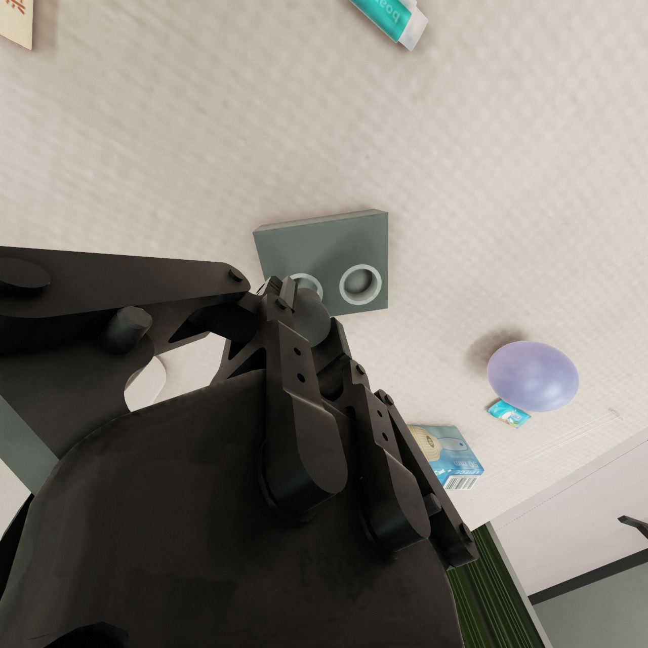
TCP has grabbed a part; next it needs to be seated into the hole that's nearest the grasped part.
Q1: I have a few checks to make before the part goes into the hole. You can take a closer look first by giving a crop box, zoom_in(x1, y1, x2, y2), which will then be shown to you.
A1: zoom_in(270, 250, 370, 350)
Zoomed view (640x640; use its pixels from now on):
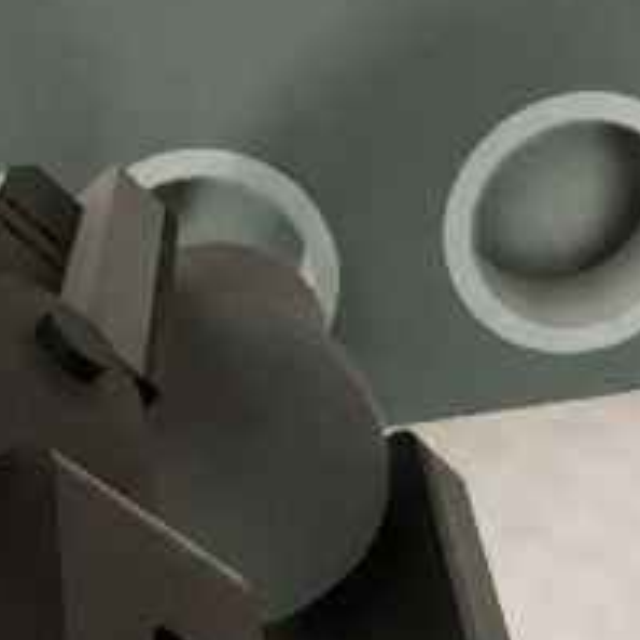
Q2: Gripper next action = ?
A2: Swing the part's back end 2.9 degrees to the right and 2.4 degrees nearer to the camera, pivoting on its leading end. Move the part 1.8 mm to the left and 1.6 mm further from the camera. Then guide it straight in.
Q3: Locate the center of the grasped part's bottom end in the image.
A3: (220,337)
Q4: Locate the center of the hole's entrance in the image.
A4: (203,282)
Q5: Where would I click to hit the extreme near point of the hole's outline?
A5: (203,176)
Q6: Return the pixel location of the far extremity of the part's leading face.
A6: (220,432)
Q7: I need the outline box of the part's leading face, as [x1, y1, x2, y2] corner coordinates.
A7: [110, 235, 329, 432]
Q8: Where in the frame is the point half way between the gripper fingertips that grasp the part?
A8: (214,429)
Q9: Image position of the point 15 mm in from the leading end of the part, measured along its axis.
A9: (212,412)
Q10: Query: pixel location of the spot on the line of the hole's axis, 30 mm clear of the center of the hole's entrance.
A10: (201,407)
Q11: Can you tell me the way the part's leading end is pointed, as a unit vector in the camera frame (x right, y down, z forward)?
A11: [-0.02, -0.52, 0.85]
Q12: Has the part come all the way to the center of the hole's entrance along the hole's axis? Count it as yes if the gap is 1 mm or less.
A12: No
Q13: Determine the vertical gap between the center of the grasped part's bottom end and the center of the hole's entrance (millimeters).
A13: 18.0
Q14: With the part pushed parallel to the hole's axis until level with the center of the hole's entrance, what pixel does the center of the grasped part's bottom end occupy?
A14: (220,269)
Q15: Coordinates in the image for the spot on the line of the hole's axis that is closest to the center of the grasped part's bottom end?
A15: (202,352)
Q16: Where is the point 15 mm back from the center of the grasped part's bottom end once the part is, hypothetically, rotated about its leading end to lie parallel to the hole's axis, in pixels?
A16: (221,406)
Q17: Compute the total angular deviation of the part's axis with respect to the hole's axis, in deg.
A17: 3.8
